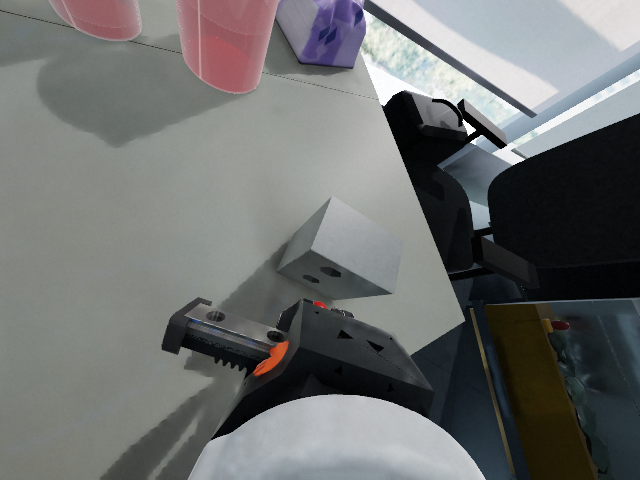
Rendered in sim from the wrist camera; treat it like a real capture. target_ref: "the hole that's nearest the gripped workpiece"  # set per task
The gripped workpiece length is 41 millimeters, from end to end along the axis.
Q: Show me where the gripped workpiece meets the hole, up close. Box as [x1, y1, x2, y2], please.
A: [280, 230, 380, 330]
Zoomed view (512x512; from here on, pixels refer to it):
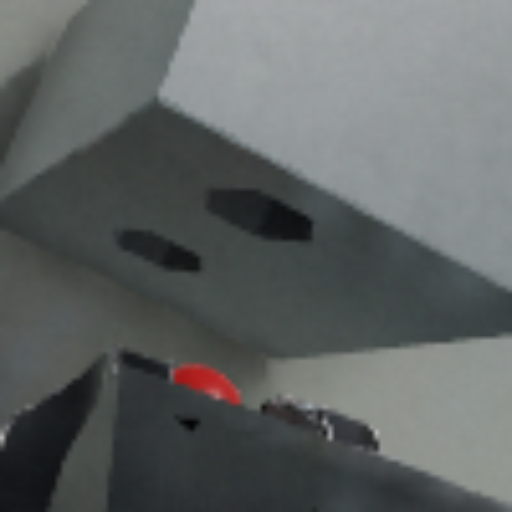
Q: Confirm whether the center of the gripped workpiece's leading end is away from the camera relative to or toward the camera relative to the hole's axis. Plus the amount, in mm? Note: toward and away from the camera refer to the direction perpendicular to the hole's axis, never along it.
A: Unclear from this view: somewhere between 1.0 mm away and 11.0 mm away. A closer look or another angle would help.
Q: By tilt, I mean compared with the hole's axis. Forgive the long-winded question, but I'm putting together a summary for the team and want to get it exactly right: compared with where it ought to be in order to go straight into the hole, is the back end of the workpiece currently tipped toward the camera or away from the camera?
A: Toward
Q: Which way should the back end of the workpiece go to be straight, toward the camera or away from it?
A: Away from the camera, by 5°.
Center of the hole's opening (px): [257, 215]
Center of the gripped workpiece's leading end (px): [207, 369]
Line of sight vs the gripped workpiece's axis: 74 deg
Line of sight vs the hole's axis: 70 deg
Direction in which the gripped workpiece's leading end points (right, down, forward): [0.27, -0.81, 0.53]
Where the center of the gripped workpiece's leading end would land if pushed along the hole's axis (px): [256, 222]
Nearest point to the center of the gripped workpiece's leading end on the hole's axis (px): [207, 364]
